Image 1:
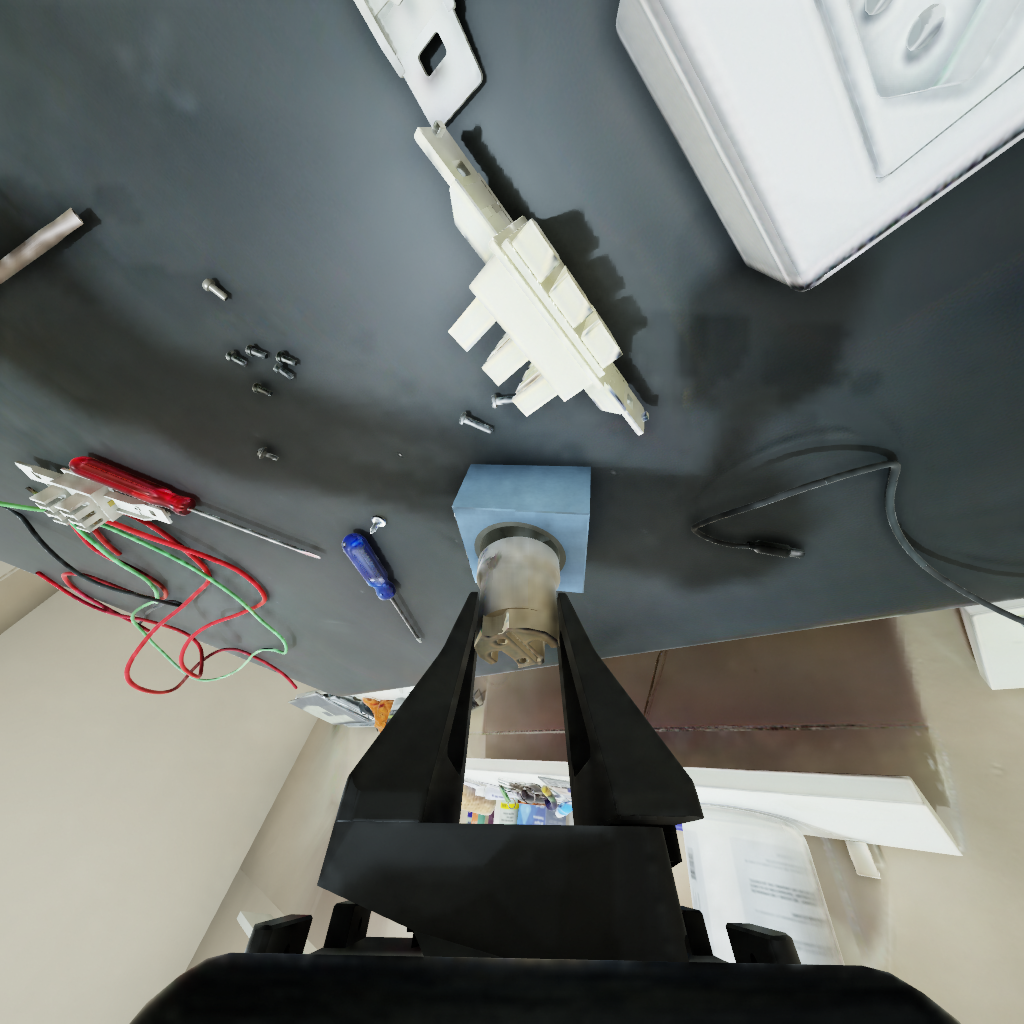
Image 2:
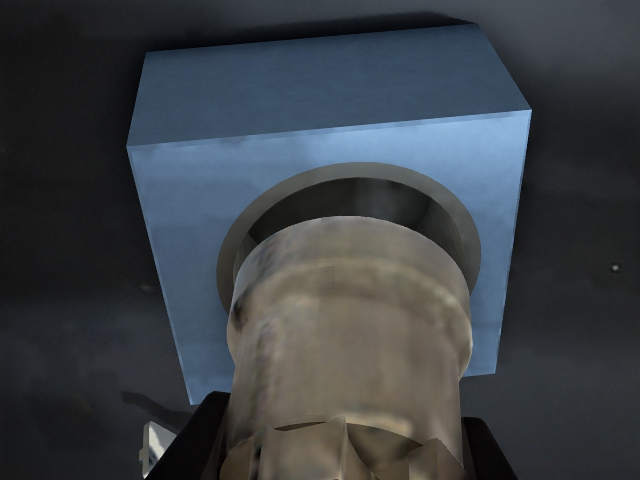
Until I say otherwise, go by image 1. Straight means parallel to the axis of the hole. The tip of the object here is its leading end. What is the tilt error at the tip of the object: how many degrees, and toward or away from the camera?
5° away from the camera
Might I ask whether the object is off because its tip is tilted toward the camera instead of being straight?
No
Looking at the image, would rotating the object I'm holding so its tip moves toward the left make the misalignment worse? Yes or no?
Yes
